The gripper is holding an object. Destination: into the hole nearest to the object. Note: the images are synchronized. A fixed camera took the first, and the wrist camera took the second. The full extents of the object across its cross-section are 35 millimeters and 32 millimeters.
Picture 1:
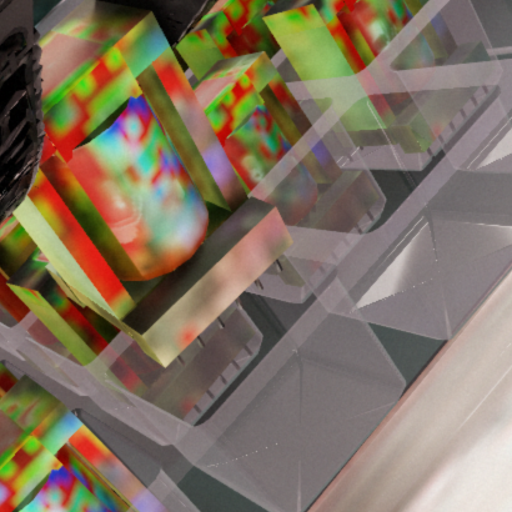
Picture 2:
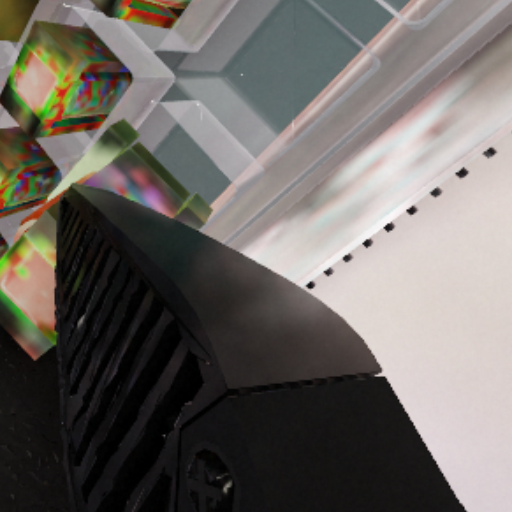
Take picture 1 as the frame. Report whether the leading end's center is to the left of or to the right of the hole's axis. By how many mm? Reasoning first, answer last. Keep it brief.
Leading end at (183, 288), hole at (211, 327)
Gap along the axis ≈ 10.6 mm
Pushed straight in, it lands at (213, 325)
Its miss has a component of 2.4 px to the right
Scale that way ≈ 5.08 px/mm
Offset = 2.4 / 5.08 = 0.5 mm
So: 0.5 mm right

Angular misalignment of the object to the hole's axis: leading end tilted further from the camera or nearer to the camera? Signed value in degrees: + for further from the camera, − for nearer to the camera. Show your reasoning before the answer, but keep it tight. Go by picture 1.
If it were straight, the object would be seen about 63° from end-on
It's seen about 51° from end-on
Its tail end leans 63 - 51 = 12° nearer to the camera, so its leading end points further from the camera
So: 12

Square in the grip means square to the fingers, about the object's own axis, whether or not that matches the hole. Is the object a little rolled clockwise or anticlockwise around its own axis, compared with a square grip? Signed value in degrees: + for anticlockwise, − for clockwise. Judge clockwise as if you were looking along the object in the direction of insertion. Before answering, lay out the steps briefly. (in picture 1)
Across its leading end, its midline runs from (135, 334) to (230, 243)
Square in the fingers, that would run from (139, 336) to (227, 241)
So it's rolled about 5° clockwise
So: -5

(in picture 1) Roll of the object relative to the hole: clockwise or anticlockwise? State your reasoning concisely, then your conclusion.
Across its leading end, its midline runs from (135, 334) to (230, 243)
Matched to the hole, that would run from (138, 336) to (227, 242)
So it's rolled about 4° clockwise
So: Clockwise

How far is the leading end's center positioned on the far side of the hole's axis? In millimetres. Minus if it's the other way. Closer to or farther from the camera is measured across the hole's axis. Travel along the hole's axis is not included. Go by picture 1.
0.0

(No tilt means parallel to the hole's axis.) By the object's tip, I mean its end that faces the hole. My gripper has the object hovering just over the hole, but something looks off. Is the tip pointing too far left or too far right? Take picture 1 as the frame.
Too far left.

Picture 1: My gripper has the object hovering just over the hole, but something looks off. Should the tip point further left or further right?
Further right.
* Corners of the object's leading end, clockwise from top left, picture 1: (95, 305), (184, 220), (283, 269), (182, 368)
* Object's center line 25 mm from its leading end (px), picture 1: (124, 195)
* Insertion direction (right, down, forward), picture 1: [0.61, 0.65, 0.45]
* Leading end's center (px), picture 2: (139, 191)
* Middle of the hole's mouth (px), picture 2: (156, 184)
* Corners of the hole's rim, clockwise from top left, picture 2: (152, 95), (241, 192), (160, 268), (88, 178)
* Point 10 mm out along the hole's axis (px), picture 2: (139, 191)
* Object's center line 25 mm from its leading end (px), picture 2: (102, 229)
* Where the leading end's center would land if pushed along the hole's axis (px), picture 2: (157, 184)

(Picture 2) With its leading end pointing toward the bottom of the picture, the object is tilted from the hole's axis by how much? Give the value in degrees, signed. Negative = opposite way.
-12

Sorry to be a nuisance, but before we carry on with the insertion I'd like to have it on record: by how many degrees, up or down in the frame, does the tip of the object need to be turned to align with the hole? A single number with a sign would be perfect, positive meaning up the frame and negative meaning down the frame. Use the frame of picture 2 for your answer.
-12°
